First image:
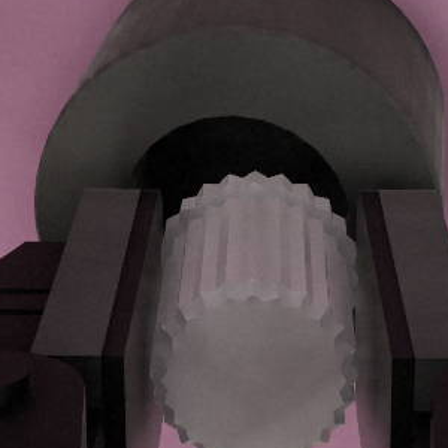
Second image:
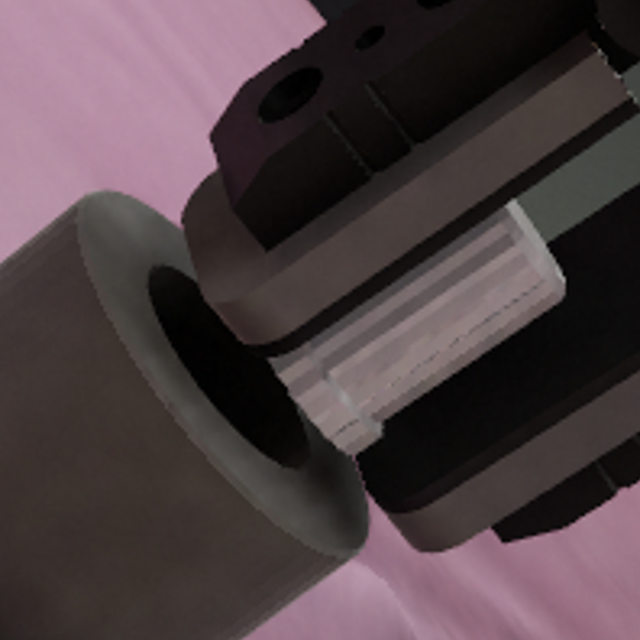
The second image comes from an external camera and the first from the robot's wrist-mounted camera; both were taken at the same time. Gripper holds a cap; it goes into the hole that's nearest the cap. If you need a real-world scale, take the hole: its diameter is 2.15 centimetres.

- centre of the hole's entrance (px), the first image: (235, 223)
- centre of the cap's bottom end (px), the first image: (256, 267)
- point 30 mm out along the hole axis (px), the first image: (188, 387)
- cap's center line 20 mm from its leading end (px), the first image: (253, 362)
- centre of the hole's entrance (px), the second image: (229, 365)
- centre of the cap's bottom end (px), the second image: (291, 364)
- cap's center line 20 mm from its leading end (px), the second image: (483, 233)
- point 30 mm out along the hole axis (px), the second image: (500, 156)
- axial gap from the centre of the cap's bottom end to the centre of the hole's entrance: 4.7 mm
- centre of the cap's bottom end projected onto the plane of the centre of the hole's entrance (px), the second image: (250, 396)
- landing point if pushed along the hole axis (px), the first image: (261, 245)
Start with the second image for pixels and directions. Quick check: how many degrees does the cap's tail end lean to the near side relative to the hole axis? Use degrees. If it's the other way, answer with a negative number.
-6
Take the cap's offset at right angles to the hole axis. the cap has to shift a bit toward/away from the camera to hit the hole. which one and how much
away, 0.6 mm
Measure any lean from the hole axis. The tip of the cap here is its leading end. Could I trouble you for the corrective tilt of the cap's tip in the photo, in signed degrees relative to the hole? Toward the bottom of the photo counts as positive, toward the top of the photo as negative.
+3°
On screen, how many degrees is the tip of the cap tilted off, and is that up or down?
3°, up
